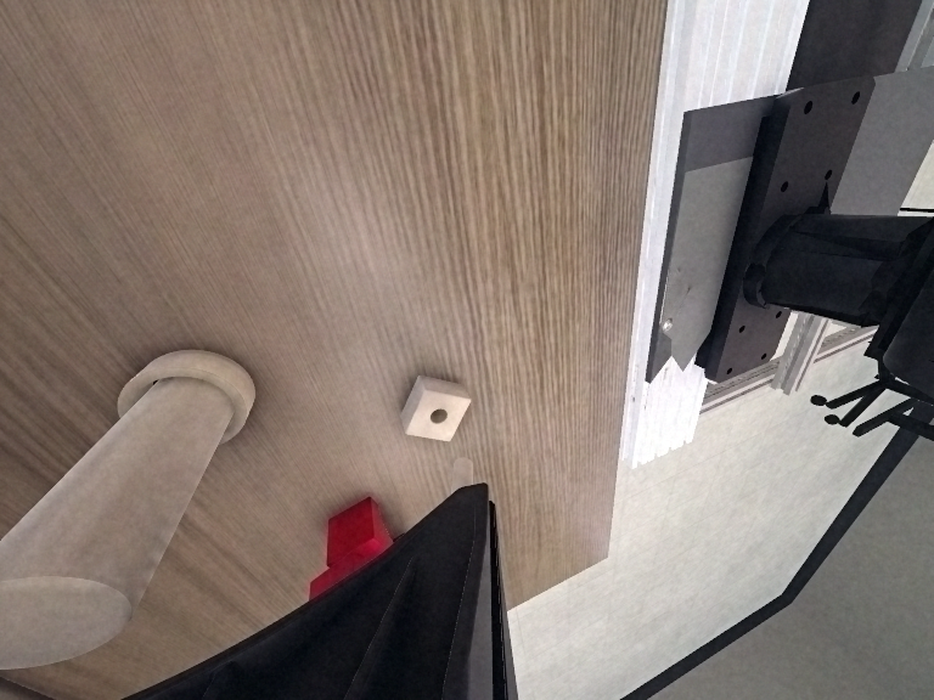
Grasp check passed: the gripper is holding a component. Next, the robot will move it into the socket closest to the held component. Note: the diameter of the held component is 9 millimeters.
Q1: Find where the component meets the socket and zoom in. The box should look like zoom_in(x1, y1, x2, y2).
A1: zoom_in(400, 370, 530, 500)
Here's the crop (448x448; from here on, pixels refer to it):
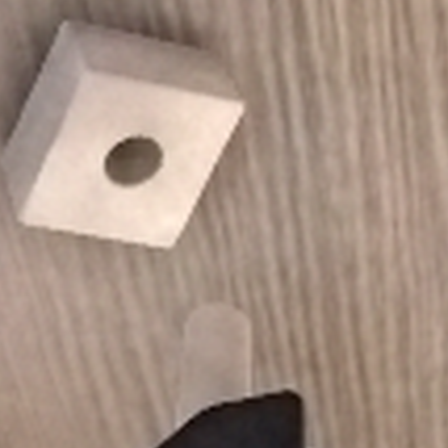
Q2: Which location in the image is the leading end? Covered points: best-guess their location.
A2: (217, 327)
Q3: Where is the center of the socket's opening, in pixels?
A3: (134, 162)
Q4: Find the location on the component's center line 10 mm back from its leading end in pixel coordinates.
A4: (215, 382)
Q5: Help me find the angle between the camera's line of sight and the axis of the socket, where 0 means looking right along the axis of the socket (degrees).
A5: 40.4 degrees
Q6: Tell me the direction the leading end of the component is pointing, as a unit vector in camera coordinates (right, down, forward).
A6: [0.02, -0.36, 0.93]
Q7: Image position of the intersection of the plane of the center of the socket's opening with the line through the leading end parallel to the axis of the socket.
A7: (153, 181)
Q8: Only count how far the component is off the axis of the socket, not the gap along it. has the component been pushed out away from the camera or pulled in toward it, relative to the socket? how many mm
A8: pushed out away from the camera, 5.3 mm
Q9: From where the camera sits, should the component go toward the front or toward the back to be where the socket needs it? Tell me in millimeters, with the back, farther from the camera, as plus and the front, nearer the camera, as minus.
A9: -5.3 mm
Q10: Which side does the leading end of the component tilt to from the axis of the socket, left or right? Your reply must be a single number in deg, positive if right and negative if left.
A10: +18.0
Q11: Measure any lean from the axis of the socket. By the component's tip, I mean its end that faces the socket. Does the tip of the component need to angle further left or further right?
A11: Further left
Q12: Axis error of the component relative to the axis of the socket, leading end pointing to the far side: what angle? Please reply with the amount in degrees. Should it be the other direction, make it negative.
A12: +11.5
